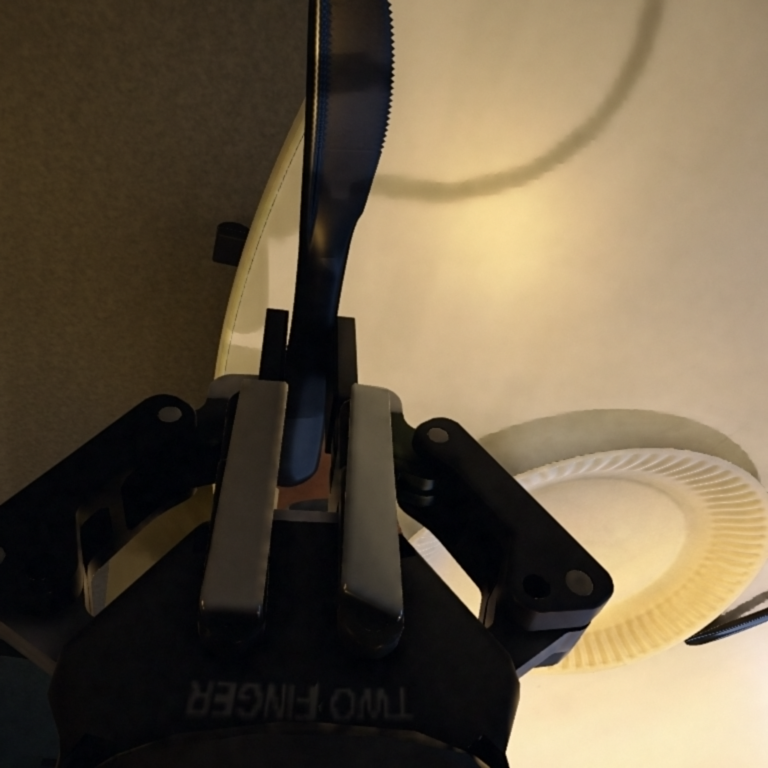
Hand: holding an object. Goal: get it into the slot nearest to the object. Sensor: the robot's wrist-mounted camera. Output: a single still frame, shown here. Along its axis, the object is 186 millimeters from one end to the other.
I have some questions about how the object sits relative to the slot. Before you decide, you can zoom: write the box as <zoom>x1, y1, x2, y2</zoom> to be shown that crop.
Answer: <zoom>140, 350, 360, 570</zoom>
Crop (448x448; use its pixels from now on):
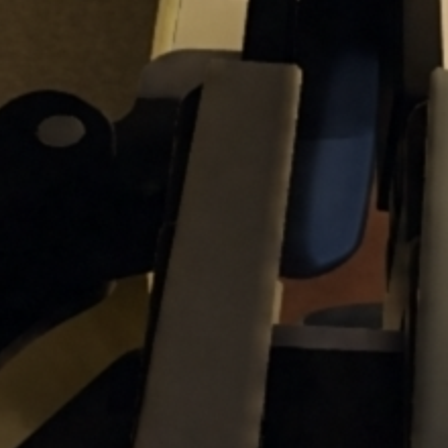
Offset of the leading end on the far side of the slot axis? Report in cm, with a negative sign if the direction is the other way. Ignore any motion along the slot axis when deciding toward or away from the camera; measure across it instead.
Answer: -0.7
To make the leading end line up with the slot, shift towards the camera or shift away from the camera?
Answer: away
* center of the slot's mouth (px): (360, 318)
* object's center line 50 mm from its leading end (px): (330, 89)
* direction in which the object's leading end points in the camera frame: [-0.17, 0.69, 0.70]
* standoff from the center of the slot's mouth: 1.7 cm
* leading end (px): (305, 274)
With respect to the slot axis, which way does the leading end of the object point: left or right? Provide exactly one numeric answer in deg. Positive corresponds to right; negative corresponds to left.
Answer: 1.5
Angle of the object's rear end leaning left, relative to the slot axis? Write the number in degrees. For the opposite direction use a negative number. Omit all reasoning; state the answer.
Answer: 1.5
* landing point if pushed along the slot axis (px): (295, 334)
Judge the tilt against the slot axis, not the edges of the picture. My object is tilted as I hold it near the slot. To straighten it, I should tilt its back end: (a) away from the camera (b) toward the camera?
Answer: a
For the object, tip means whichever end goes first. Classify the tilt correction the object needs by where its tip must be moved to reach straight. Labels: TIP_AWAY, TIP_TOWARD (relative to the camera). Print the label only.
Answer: TIP_TOWARD
